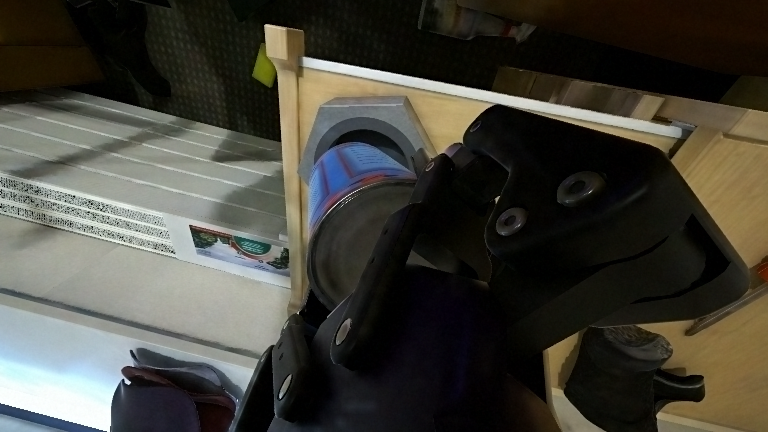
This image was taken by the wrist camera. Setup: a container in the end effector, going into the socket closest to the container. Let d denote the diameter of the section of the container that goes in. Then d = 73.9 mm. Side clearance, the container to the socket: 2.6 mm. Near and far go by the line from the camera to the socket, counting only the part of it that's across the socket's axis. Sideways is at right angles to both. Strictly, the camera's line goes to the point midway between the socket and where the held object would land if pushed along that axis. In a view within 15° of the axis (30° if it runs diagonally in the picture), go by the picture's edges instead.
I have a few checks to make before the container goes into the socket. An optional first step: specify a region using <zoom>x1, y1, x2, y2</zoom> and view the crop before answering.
<zoom>250, 100, 450, 300</zoom>
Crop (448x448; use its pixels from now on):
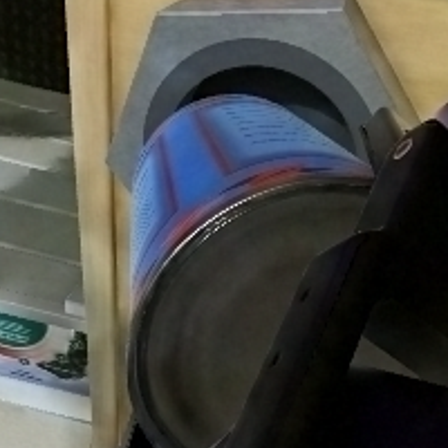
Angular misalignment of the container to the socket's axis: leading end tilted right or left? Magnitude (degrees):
16° left
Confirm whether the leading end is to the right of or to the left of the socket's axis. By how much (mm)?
3.5 mm left
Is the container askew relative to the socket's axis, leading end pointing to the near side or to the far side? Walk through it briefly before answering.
Leading end at [234, 195]
50 mm back along its center line: [260, 244]
If it were straight, that would be at [195, 268]
The difference has a component of 41.9 px to the near side
At about 2.72 px/mm, that's 41.9 / 2.72 = 15.4 mm
Its tail end leans asin(15.4 / 50) = 18° that way, so its leading end points to the far side
Answer: Far side
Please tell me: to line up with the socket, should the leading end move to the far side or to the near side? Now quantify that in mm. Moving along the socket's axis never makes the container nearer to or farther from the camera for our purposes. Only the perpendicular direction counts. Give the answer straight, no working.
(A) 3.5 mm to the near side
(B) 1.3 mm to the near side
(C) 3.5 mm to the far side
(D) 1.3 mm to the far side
A
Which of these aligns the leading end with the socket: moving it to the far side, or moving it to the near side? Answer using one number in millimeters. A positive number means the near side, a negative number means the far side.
3.5
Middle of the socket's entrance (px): [260, 164]
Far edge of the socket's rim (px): [223, 236]
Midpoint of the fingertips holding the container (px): [281, 257]
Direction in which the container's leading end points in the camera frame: [-0.25, -0.39, 0.89]
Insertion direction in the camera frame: [0.14, -0.53, 0.83]
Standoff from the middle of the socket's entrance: 26.1 mm
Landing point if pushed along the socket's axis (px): [249, 167]
